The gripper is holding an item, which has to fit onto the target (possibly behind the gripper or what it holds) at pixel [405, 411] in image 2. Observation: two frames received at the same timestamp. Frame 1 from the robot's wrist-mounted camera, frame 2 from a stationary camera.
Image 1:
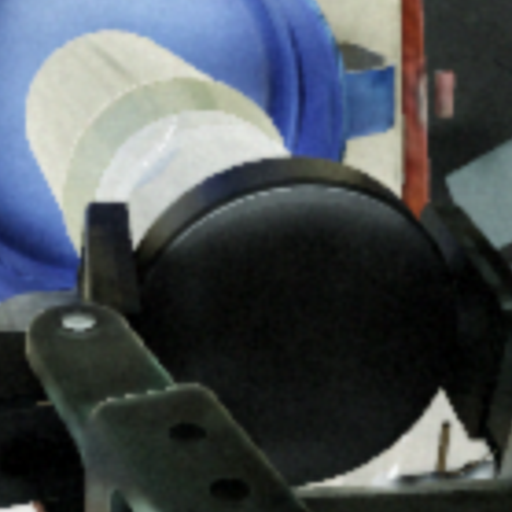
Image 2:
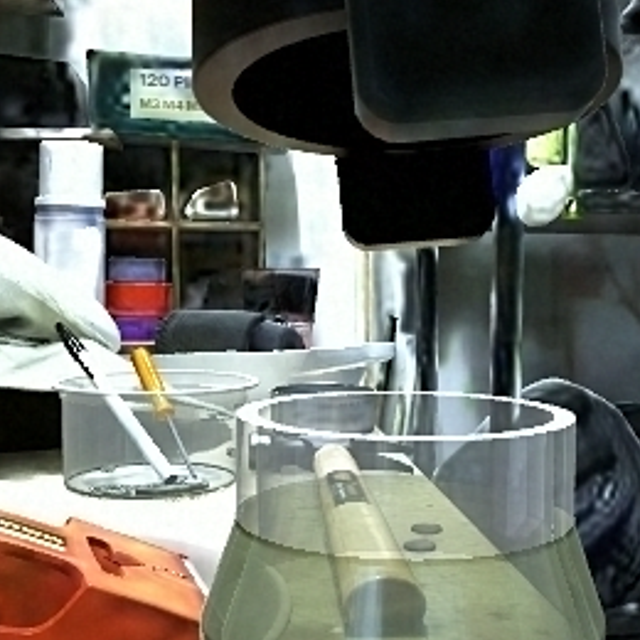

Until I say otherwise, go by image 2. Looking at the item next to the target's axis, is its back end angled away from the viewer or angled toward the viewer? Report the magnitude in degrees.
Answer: away, 9°
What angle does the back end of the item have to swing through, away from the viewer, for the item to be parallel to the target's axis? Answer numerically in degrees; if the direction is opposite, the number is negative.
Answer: -9
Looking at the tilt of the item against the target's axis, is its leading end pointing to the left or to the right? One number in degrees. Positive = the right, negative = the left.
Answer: 3
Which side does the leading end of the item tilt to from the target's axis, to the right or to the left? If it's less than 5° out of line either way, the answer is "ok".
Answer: ok
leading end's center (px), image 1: x=281, y=313
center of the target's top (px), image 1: x=212, y=231
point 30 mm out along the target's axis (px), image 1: x=265, y=292
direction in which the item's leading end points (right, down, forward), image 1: [0.04, -0.31, 0.95]
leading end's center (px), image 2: x=406, y=98
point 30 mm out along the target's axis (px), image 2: x=409, y=160
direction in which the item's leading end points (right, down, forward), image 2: [0.03, 0.99, -0.12]
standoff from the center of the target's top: 37 mm
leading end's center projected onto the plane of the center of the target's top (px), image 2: x=402, y=411
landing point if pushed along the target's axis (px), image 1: x=213, y=234
